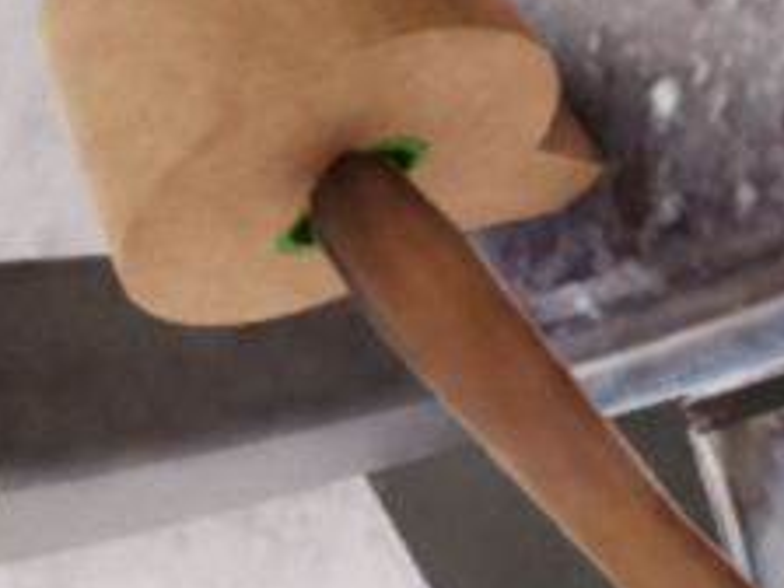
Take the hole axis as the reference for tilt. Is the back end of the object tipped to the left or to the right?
right
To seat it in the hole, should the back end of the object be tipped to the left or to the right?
left
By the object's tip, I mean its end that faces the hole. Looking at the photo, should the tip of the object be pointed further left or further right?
It should be pointed further right.
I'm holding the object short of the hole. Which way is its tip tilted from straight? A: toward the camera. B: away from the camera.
A
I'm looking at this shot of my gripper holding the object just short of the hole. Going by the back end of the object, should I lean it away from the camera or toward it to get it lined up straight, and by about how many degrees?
Toward the camera, 3°
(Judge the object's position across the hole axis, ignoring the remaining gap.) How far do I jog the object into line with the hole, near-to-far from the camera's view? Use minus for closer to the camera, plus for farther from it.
+15 mm
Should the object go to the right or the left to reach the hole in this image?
The right
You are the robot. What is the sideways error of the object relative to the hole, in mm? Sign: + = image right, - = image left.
-1 mm
